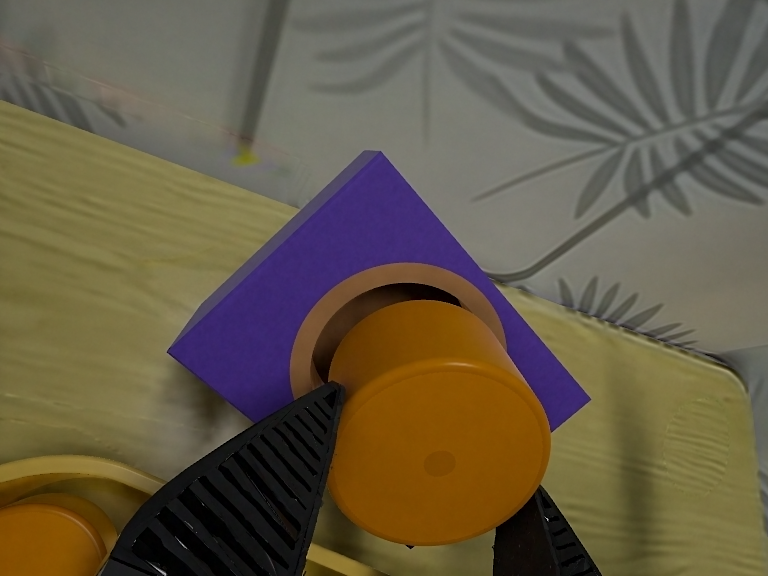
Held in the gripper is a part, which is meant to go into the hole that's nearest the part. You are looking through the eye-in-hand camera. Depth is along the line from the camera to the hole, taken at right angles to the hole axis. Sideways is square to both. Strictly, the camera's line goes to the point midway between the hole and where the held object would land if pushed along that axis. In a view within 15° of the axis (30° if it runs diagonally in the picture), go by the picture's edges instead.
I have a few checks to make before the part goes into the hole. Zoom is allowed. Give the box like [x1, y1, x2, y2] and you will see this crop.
[240, 170, 590, 520]
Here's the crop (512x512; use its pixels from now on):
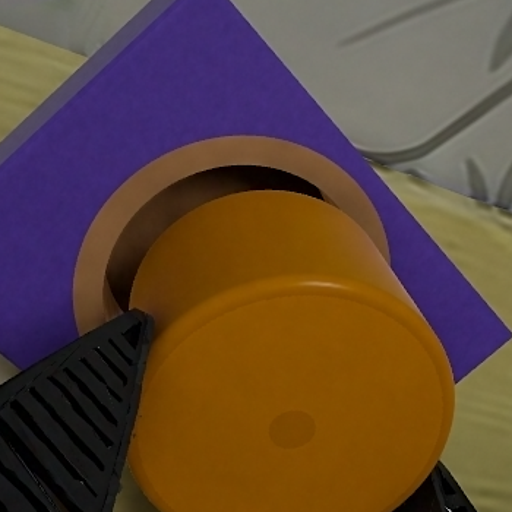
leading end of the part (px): [259, 306]
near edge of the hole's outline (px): [187, 176]
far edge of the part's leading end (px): [299, 401]
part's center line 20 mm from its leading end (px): [274, 365]
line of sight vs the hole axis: 28°
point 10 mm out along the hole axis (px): [245, 314]
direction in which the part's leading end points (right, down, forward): [-0.08, -0.35, 0.93]
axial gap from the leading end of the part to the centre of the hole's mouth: 4 mm
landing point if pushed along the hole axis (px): [254, 297]
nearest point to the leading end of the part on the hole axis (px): [240, 301]
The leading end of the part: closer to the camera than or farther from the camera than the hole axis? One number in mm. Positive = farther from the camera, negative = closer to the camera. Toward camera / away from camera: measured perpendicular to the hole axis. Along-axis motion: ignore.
3
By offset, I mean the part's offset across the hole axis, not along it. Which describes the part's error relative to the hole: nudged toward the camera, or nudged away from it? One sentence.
It's nudged away from the camera.
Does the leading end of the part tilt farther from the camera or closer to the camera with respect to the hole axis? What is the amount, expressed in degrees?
2° closer
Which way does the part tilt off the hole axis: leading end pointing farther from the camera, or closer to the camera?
closer
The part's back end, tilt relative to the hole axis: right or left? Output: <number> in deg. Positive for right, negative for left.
-5
